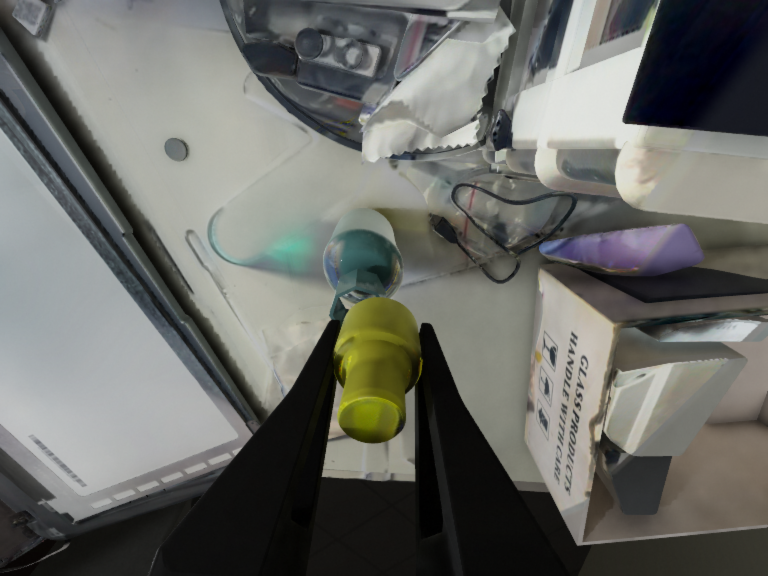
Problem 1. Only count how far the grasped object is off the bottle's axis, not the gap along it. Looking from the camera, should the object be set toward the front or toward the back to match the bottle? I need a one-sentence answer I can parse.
It should be set toward the front.
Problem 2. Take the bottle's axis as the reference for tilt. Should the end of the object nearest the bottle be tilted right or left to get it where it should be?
left
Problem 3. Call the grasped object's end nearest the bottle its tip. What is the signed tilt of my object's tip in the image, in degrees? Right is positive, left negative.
3.9°
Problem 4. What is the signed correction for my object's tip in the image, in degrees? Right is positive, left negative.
-3.9°
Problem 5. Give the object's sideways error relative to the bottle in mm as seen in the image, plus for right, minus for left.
+8 mm
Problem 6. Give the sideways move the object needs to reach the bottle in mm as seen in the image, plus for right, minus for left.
-8 mm
